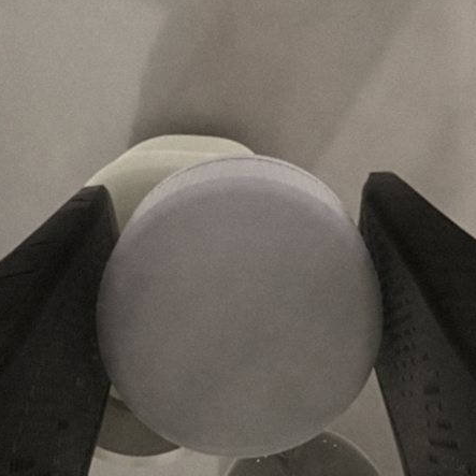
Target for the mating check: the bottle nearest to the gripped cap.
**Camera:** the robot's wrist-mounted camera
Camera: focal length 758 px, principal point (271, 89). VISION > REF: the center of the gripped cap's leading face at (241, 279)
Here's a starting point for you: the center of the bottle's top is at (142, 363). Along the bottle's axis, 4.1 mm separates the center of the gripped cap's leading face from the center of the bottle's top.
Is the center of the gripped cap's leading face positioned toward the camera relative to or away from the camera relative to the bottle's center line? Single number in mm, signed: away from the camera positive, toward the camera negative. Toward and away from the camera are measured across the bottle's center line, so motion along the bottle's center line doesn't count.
-16.8
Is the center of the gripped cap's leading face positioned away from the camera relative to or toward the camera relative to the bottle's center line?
Toward
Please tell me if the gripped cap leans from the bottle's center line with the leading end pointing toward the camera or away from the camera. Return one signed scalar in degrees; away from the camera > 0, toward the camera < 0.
-3.6
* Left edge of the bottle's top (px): (36, 345)
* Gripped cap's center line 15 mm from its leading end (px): (240, 315)
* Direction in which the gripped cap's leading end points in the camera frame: [-0.03, -0.07, 1.00]
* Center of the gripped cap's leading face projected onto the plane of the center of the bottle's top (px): (241, 272)
